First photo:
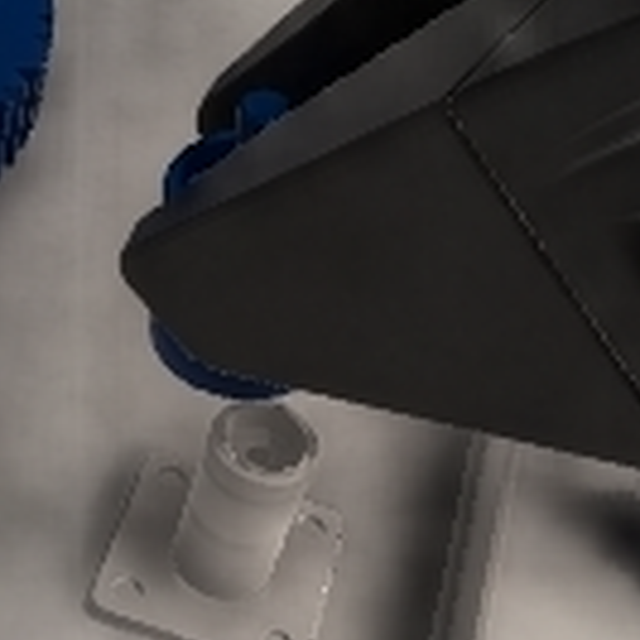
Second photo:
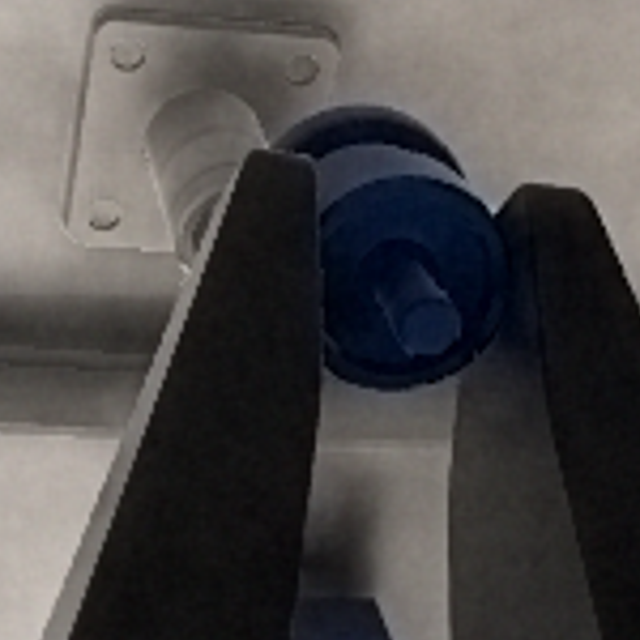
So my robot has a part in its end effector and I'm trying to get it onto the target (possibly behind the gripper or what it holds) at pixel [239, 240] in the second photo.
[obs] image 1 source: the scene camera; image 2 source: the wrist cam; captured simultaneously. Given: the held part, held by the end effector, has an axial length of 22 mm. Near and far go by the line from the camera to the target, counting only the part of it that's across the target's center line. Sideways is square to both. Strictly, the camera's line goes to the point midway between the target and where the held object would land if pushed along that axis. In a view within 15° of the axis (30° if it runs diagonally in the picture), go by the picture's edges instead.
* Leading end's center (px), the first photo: x=243, y=334
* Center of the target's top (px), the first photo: x=266, y=437
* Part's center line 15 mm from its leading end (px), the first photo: x=258, y=181
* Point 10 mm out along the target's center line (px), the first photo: x=300, y=345
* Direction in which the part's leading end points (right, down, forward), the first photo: [-0.08, 0.68, 0.73]
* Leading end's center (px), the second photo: x=354, y=211
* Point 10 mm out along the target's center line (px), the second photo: x=268, y=315
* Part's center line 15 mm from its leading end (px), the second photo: x=404, y=289
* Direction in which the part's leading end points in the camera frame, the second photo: [-0.19, -0.13, 0.97]
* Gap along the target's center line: 3 mm
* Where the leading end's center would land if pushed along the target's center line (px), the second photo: x=342, y=187
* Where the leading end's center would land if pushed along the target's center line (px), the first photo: x=233, y=364
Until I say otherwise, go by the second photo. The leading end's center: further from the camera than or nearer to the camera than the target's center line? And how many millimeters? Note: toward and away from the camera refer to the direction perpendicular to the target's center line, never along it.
1 mm nearer
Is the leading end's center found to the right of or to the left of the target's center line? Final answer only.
Right
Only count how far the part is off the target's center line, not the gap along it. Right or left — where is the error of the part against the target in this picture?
Right
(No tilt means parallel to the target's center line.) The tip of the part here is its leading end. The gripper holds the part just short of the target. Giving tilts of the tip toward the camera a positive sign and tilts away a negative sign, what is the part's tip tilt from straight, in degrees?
-9°
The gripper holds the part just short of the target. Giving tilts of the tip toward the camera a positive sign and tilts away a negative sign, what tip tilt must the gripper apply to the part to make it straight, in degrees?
+9°
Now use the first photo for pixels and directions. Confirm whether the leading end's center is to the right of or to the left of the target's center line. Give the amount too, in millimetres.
4 mm left
